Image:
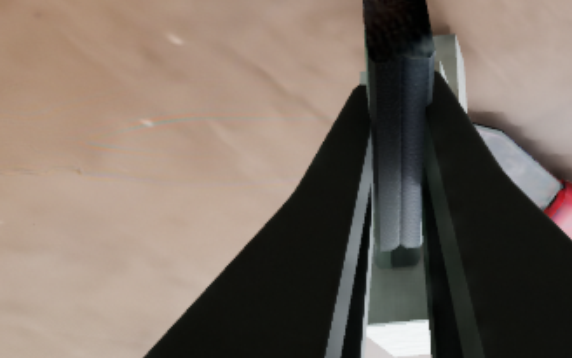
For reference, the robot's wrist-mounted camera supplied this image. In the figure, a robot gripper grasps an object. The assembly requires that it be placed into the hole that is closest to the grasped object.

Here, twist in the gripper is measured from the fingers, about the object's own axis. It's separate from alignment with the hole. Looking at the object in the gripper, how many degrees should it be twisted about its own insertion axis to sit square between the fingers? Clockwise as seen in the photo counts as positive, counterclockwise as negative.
6°

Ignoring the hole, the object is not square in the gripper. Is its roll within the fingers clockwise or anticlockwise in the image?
Anticlockwise

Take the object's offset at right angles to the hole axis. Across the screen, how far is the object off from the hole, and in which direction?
4.3 mm to the right

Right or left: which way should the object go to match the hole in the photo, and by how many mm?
Left, 4.3 mm

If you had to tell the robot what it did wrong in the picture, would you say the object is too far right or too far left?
I'd say it's too far right.

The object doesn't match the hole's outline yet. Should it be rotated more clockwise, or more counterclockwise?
It should be rotated more clockwise.

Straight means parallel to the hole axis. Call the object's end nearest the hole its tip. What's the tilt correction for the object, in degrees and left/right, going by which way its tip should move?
12° right

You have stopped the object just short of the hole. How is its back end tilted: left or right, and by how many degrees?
Right, 12°

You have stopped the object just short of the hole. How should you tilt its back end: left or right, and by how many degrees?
Left, 12°

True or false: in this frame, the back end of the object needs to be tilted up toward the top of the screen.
False

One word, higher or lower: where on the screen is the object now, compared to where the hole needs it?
lower
